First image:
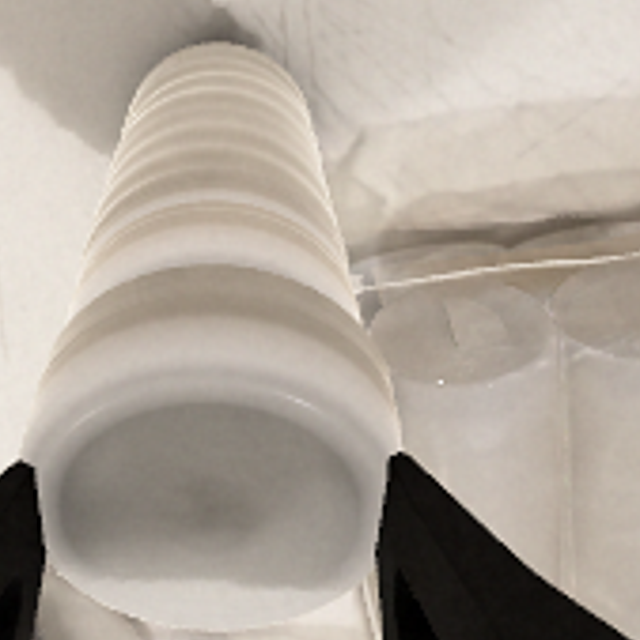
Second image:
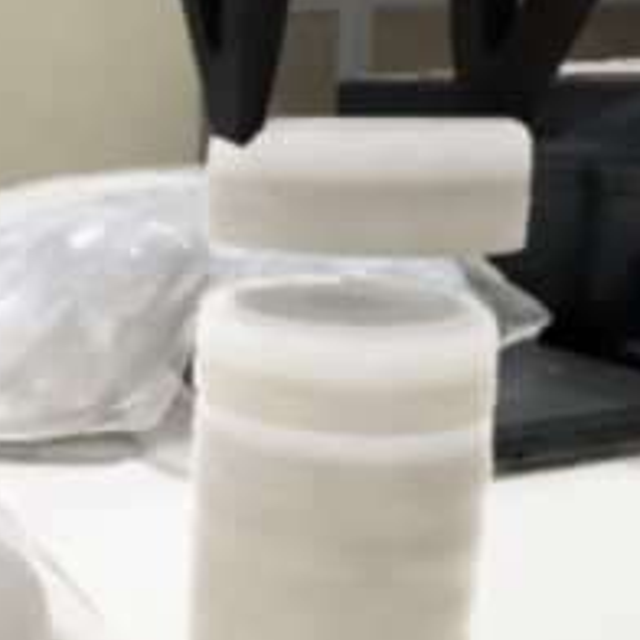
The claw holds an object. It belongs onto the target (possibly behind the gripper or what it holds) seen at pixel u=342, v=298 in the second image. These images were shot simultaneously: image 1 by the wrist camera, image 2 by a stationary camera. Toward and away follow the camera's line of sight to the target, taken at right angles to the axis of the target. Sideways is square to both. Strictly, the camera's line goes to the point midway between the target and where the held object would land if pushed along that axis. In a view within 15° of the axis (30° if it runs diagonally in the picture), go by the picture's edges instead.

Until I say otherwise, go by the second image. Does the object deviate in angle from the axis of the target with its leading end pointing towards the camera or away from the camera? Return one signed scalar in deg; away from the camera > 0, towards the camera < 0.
-3
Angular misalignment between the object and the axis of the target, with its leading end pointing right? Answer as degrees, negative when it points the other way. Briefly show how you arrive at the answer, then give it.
Leading end at [355, 237]
20 mm back along its center line: [363, 124]
If it were straight, that would be at [362, 124]
The difference has a component of 0.5 px right
At about 6.13 px/mm, that's 0.5 / 6.13 = 0.1 mm
Its rear end leans asin(0.1 / 20) = 0° that way
Answer: 0
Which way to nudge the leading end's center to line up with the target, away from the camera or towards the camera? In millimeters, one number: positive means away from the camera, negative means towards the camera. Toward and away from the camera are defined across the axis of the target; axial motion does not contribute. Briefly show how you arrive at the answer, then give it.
The second image: leading end at [355, 237], target at [342, 298]
The first image: leading end at [215, 413], target at [212, 388]
Let g be the gap along the axis, d the offset away from the second image's camera, and s the offset to the right in the second image
s ≈ 1.5 mm
In the second image it looks 11.1 mm out along the axis: 0.98 g + 0.21 d = 11.1
In the first image it looks 3.8 mm out along the axis: 0.61 g + 0.72 d - 0.34 s = 3.8
Solving: g = 12.3 mm, d = -4.4 mm
Answer: +4.4
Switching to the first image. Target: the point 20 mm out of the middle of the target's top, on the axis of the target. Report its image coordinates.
[210, 471]
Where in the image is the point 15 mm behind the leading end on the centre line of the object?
[211, 486]
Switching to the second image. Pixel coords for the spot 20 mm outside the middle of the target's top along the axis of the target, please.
[349, 192]
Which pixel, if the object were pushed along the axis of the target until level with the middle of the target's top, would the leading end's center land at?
[350, 304]
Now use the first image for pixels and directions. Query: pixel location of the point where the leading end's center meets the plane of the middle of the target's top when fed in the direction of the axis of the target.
[216, 366]
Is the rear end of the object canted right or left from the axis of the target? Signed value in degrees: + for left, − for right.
+1
